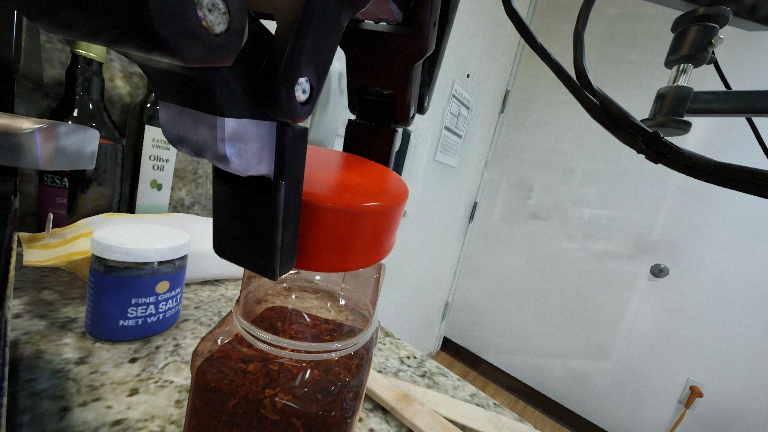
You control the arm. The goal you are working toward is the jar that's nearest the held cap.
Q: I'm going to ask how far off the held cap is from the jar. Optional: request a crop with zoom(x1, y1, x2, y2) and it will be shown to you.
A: zoom(140, 90, 450, 400)
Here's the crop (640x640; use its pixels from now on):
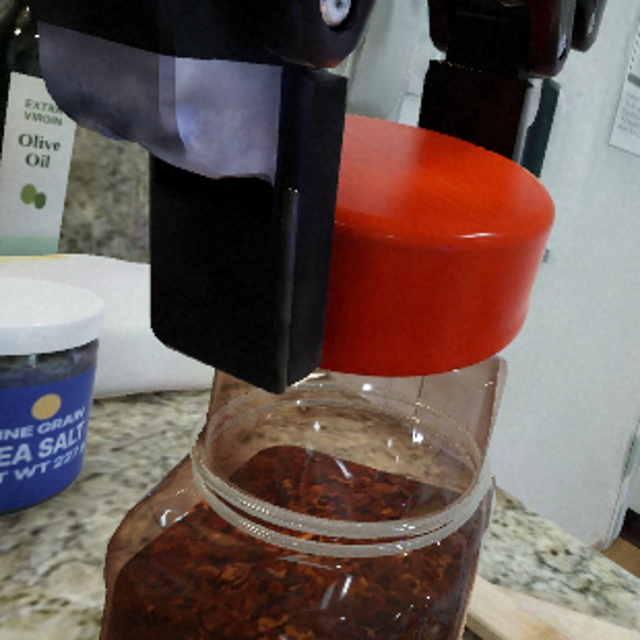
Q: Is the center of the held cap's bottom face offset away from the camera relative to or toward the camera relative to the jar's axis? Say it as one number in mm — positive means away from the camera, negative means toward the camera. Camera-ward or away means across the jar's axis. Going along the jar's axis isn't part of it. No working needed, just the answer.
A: -2.2
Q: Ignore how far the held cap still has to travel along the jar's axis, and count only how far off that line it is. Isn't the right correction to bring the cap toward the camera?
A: No
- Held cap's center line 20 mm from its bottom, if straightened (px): [394, 165]
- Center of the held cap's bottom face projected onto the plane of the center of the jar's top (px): [359, 337]
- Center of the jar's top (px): [374, 335]
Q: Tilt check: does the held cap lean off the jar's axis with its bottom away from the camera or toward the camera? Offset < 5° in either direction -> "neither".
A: Away
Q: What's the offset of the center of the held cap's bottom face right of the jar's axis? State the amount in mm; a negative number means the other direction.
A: -2.4
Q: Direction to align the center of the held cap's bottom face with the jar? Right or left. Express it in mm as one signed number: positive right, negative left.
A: 2.4
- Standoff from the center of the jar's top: 10.9 mm
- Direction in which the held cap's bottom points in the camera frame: [-0.24, 0.89, 0.39]
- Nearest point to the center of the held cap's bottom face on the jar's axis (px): [385, 278]
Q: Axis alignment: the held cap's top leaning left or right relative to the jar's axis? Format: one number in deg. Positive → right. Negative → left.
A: -0.9
